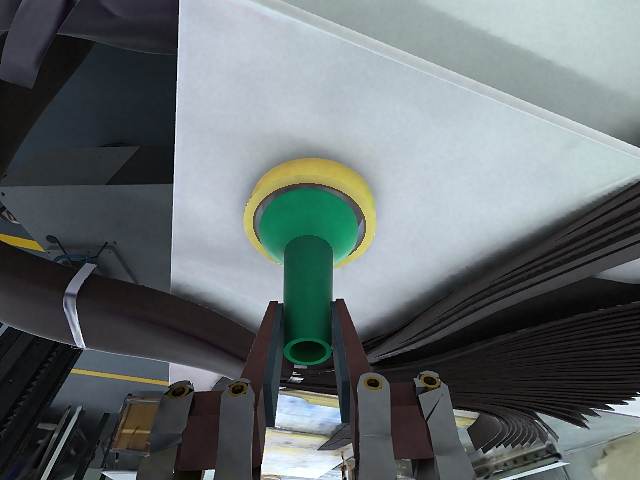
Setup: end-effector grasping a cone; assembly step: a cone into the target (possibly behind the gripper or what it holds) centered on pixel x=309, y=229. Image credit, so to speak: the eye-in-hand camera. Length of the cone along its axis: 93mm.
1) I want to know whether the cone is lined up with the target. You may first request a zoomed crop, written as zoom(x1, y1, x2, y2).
zoom(190, 130, 470, 410)
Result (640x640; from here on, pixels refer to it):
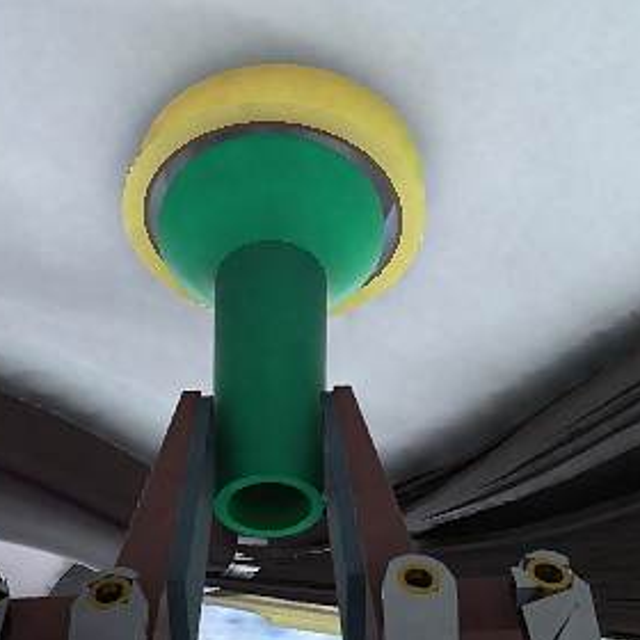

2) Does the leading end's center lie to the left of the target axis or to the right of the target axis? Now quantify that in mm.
Left, 0.5 mm

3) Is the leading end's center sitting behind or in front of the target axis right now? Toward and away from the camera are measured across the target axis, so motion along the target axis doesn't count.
In front

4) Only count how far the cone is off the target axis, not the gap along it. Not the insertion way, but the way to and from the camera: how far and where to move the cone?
4.5 mm farther from the camera

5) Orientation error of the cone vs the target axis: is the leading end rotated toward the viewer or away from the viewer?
Away

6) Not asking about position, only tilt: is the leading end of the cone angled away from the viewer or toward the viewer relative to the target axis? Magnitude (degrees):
Away, 5 degrees

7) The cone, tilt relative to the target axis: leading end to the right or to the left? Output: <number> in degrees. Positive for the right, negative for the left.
-1

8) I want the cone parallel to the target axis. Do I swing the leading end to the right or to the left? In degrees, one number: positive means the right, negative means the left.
1

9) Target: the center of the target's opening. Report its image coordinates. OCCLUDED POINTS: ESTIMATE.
(273, 228)

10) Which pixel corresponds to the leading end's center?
(271, 233)

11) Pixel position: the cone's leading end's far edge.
(266, 316)

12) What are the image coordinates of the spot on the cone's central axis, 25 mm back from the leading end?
(270, 286)

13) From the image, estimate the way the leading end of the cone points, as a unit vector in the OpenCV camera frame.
[-0.02, -0.62, 0.79]

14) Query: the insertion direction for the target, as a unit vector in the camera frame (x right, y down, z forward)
[0.01, -0.68, 0.73]

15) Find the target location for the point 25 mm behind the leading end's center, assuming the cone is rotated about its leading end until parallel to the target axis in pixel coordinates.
(267, 292)

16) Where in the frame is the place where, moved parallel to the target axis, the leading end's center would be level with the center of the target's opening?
(272, 217)
